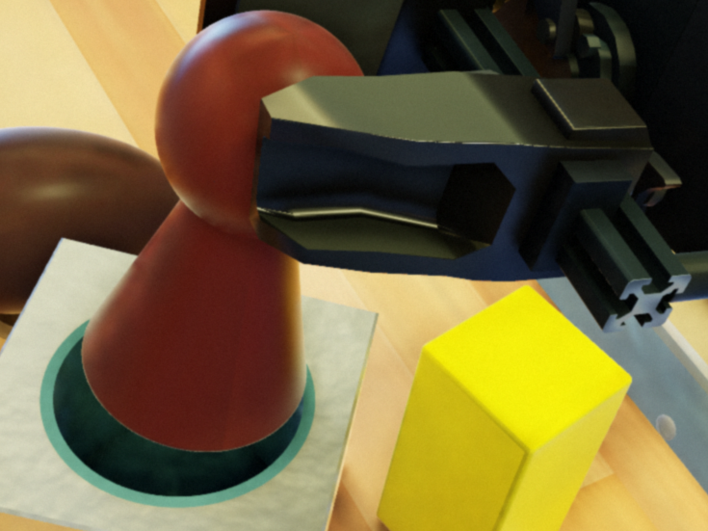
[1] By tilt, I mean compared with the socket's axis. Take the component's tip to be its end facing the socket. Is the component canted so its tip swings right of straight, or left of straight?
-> Left

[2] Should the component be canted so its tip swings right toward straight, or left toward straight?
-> Right

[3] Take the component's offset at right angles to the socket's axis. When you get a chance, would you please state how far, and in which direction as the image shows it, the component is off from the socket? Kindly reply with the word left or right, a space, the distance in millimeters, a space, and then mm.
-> right 2.2 mm

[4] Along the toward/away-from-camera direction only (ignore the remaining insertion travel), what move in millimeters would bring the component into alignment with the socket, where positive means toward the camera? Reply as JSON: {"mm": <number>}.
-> {"mm": 3.0}
